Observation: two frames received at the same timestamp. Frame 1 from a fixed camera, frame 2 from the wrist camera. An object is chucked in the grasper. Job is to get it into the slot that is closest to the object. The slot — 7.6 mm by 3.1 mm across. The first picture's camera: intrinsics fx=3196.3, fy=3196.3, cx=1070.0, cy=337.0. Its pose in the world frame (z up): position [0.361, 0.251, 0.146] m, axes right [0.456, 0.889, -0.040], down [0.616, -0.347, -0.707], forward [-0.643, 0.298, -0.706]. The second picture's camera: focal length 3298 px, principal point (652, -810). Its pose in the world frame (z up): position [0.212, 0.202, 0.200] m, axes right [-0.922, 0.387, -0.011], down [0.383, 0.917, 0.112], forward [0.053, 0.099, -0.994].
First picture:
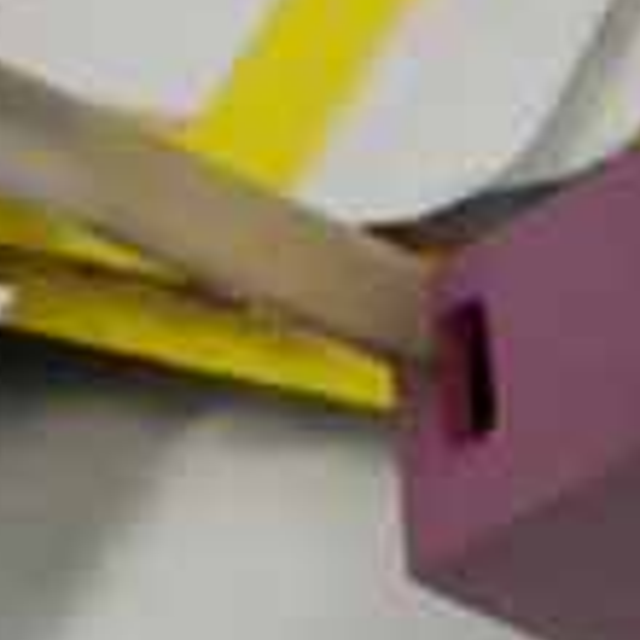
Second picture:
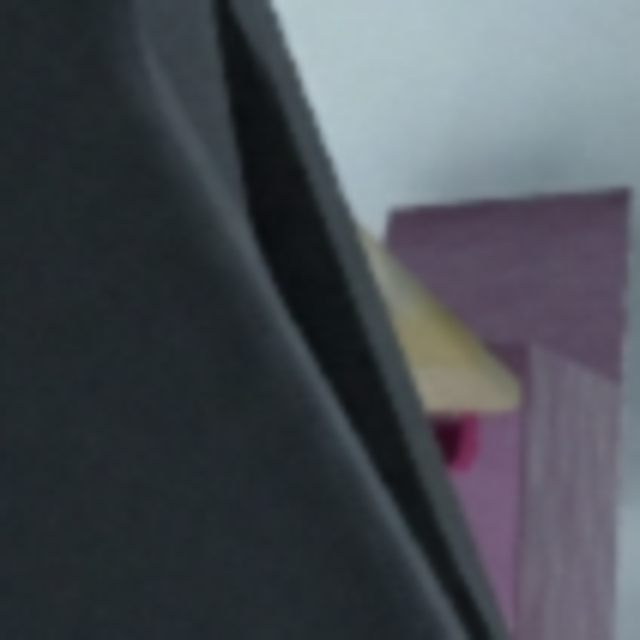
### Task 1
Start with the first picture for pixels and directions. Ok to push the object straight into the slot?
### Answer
No. Swing the object's rear end 4° up in the image and 5° towards the camera, pivoting on its leading end. Shift the object 1.2 mm down in the image and 4.0 mm towards the camera. Then push it straight in.
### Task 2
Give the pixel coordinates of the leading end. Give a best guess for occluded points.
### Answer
(418, 318)
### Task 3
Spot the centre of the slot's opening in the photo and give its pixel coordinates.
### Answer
(465, 373)
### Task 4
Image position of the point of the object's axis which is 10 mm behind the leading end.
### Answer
(241, 237)
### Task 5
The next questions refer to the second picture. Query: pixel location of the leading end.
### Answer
(458, 393)
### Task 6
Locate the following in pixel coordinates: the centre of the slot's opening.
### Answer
(388, 433)
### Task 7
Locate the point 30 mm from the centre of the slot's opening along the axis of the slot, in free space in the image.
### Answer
(173, 358)
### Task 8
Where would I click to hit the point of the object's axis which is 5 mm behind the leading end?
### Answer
(432, 369)
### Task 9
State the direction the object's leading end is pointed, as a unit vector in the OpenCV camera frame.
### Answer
[0.20, 0.53, 0.82]
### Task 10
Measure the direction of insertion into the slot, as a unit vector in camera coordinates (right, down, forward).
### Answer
[0.23, 0.43, 0.87]
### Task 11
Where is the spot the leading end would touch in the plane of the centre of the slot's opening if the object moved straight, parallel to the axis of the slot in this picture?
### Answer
(462, 395)
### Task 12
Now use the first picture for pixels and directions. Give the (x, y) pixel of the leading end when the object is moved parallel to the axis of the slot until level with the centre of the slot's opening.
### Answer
(429, 324)
